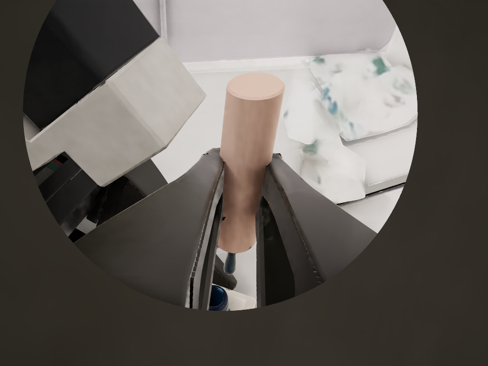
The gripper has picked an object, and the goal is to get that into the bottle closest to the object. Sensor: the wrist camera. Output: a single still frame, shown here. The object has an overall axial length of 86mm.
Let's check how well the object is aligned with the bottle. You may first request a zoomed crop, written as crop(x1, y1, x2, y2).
crop(180, 220, 290, 330)
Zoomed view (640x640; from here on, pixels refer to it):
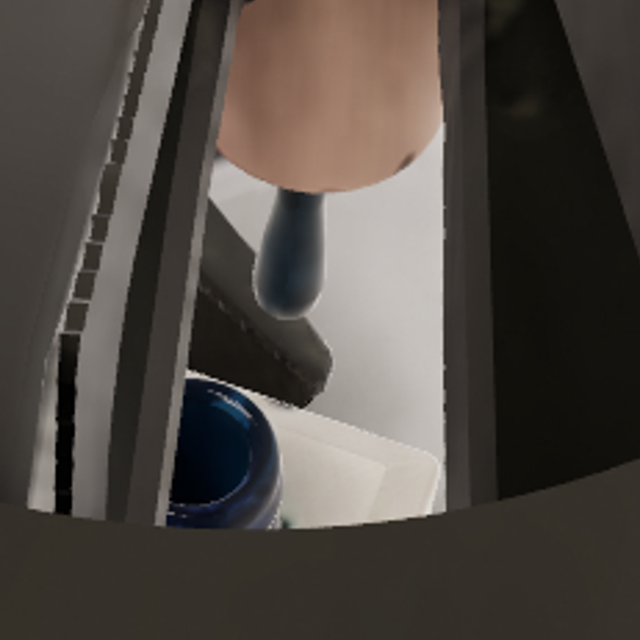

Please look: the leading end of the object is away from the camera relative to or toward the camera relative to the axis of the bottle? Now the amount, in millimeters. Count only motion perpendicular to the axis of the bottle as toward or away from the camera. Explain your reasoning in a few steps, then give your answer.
Leading end at [286, 299], bottle at [193, 446]
Gap along the axis ≈ 3.9 mm
Pushed straight in, it lands at [281, 333]
Its miss has a component of 123.1 px away from the camera
Scale that way ≈ 13.06 px/mm
Offset = 123.1 / 13.06 = 9.4 mm
So: Away, 9.4 mm

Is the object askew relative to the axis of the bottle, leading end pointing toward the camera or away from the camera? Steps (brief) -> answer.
If it were straight, the object would be seen about 36° from end-on
It's seen about 30° from end-on
Its upper end leans 36 - 30 = 6° toward the camera, so its leading end points away from the camera
So: Away

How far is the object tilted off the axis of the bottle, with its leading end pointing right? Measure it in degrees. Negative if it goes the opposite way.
0

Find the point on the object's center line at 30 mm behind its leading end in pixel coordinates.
[324, 31]

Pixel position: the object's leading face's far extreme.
[289, 269]

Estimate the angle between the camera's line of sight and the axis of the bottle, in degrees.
32°

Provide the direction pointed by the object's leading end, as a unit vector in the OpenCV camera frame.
[-0.10, 0.67, 0.74]
